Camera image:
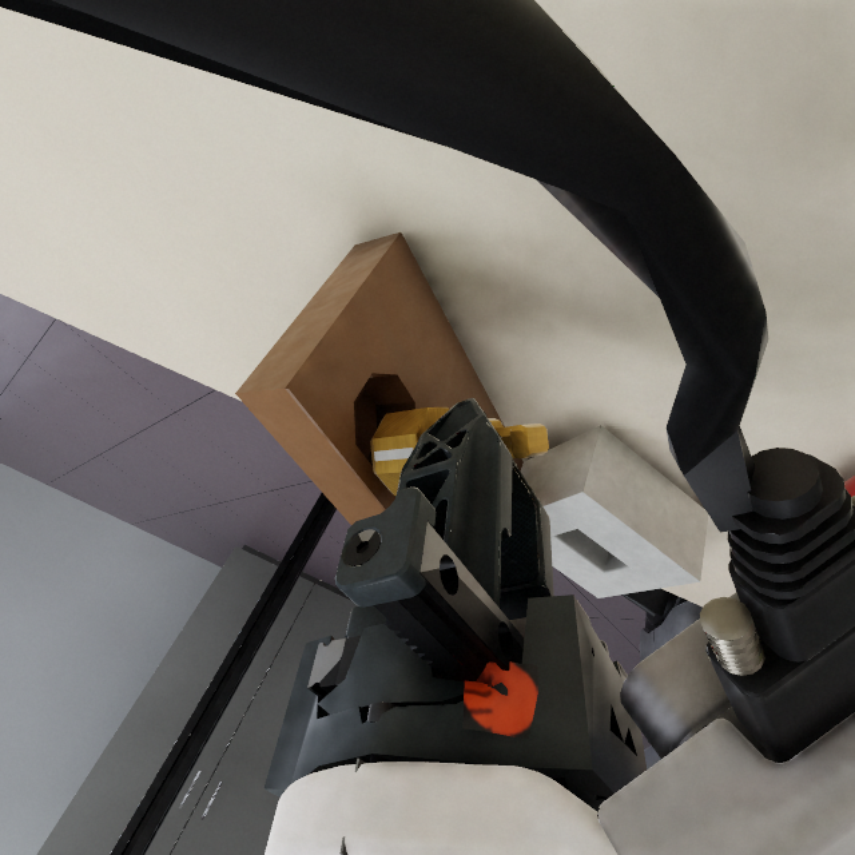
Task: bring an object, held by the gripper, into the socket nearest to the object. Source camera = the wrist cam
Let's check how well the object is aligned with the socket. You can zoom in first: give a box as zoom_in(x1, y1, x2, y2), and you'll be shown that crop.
zoom_in(290, 350, 560, 620)
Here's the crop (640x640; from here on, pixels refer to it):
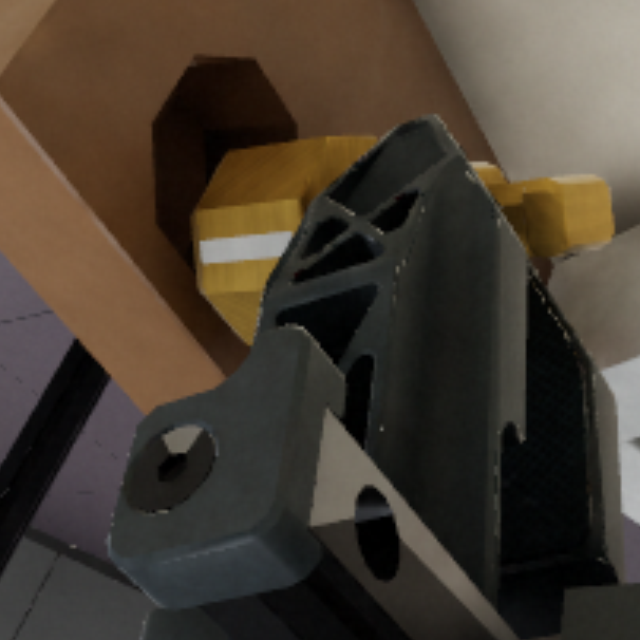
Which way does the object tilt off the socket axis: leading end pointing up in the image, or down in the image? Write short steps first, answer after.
Leading end at [246, 247]
50 mm back along its center line: [577, 213]
If it were straight, that would be at [581, 244]
The difference has a component of 31.0 px up in the image
At about 8.57 px/mm, that's 31.0 / 8.57 = 3.6 mm
Its rear end leans asin(3.6 / 50) = 4° that way, so its leading end points down in the image
Answer: down
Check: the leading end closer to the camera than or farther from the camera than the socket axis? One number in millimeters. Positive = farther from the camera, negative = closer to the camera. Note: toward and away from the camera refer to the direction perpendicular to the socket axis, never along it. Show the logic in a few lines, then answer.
Leading end at [246, 247], socket at [231, 170]
Gap along the axis ≈ 2.1 mm
Pushed straight in, it lands at [234, 247]
Its miss has a component of 1.2 px farther from the camera
Scale that way ≈ 4.57 px/mm
Offset = 1.2 / 4.57 = 0.3 mm
Answer: +0.3
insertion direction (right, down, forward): [-0.82, 0.03, 0.58]
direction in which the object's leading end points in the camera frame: [-0.81, 0.10, 0.58]
